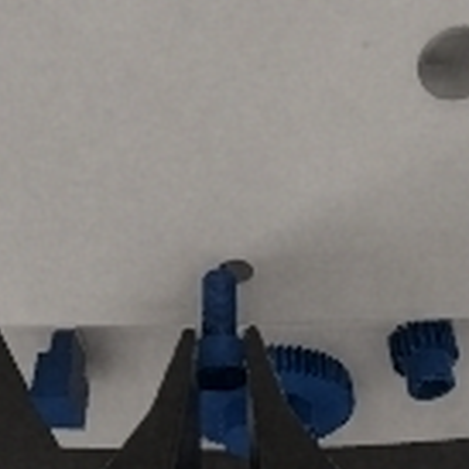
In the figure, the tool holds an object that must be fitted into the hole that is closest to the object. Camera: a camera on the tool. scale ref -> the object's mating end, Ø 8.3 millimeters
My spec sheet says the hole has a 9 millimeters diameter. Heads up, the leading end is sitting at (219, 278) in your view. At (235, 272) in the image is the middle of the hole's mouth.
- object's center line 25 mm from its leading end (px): (220, 365)
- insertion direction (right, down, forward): [0.02, -0.75, 0.66]
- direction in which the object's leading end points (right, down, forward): [0.02, -0.77, 0.64]
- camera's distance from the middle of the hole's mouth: 15.3 cm
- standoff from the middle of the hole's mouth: 0.6 mm
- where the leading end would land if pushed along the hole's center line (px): (219, 276)
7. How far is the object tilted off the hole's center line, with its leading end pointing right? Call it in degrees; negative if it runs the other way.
0
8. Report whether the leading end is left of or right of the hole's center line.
left
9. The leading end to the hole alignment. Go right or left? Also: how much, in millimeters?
right, 3.8 mm
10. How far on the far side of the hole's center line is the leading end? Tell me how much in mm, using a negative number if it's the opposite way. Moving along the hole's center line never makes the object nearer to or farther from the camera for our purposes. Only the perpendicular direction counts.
1.6
